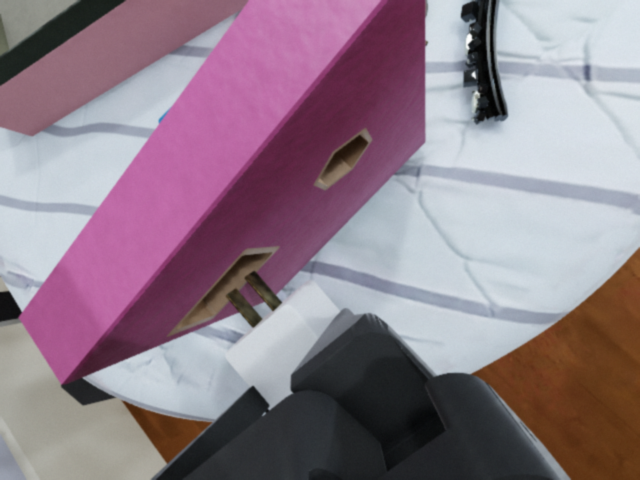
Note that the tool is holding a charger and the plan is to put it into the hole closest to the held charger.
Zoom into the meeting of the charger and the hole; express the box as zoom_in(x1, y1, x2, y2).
zoom_in(100, 190, 340, 430)
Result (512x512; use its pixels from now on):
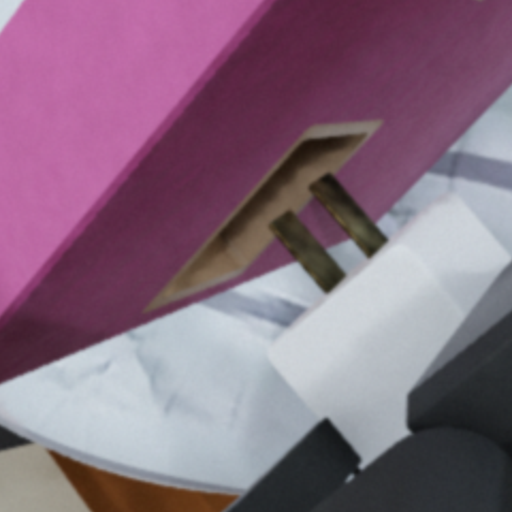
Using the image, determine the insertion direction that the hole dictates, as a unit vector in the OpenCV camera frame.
[-0.67, -0.71, 0.20]
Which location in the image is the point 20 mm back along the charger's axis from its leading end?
x=369, y=281
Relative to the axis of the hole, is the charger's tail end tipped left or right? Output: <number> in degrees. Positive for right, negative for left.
1
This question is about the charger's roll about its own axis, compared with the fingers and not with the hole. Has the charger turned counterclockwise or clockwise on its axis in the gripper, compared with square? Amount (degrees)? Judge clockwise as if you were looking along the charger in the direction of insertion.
16° counterclockwise
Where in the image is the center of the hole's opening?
x=270, y=211
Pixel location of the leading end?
x=298, y=198
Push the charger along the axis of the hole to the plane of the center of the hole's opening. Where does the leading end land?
x=293, y=192
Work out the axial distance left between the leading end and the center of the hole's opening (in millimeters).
1.5
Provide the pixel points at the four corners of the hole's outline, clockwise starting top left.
x=303, y=139, x=370, y=132, x=244, y=266, x=159, y=299
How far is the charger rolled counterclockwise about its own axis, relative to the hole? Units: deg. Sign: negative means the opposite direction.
11
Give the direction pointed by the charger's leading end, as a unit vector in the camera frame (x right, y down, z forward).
[-0.66, -0.75, 0.03]
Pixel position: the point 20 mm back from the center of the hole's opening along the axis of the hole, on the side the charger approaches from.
x=340, y=295
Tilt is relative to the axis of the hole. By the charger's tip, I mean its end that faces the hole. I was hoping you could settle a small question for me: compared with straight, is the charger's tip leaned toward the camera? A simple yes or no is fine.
Yes
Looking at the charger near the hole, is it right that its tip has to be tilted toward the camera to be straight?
No
